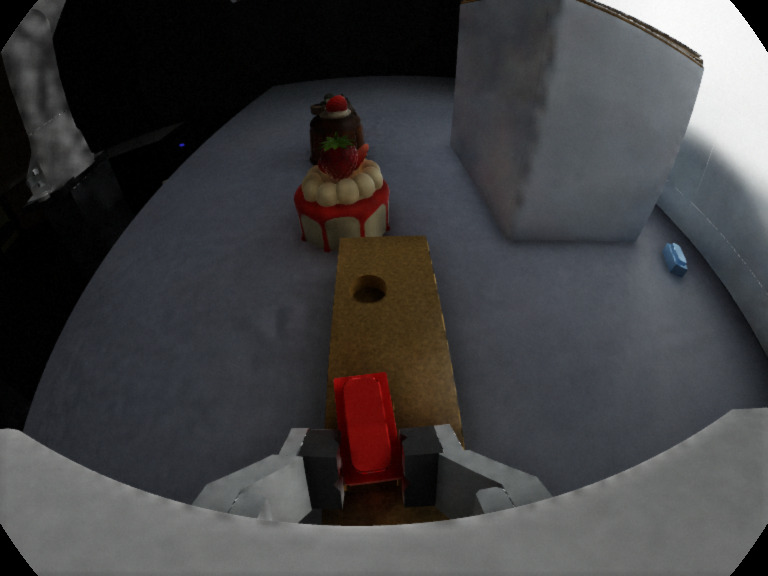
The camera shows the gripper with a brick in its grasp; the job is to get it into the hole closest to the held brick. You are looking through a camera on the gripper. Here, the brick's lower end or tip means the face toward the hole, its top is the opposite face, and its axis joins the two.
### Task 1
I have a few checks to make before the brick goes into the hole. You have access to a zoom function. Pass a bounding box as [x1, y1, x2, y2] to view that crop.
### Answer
[270, 330, 450, 510]
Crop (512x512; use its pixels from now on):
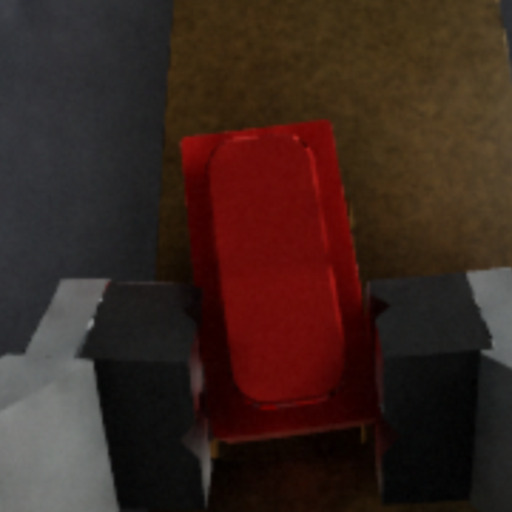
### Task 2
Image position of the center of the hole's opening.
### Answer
[283, 324]
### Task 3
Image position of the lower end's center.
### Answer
[279, 293]
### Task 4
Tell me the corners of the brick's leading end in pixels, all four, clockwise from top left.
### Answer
[191, 168], [330, 150], [378, 422], [222, 443]
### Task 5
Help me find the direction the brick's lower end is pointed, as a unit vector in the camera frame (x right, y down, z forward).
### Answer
[0.00, 0.62, 0.79]
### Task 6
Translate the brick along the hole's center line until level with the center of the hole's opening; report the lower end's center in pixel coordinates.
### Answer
[284, 317]
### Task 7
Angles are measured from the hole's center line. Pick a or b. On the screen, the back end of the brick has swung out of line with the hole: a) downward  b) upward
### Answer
a
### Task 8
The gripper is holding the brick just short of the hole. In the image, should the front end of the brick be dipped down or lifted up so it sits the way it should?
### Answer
down
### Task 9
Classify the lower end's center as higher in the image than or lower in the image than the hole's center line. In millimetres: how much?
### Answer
1 mm higher
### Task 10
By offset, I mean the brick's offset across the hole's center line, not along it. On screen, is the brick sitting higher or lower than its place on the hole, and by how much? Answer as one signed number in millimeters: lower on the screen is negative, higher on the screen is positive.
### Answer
+1 mm
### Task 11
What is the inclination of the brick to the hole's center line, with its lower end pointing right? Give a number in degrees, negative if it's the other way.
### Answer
-1.0
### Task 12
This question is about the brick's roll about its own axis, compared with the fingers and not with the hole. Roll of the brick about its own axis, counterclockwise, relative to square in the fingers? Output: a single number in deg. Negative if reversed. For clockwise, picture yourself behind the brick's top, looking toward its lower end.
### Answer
6.4
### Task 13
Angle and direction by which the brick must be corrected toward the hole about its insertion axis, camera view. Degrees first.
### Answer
6.8° clockwise
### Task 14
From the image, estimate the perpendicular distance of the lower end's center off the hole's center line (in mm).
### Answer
1
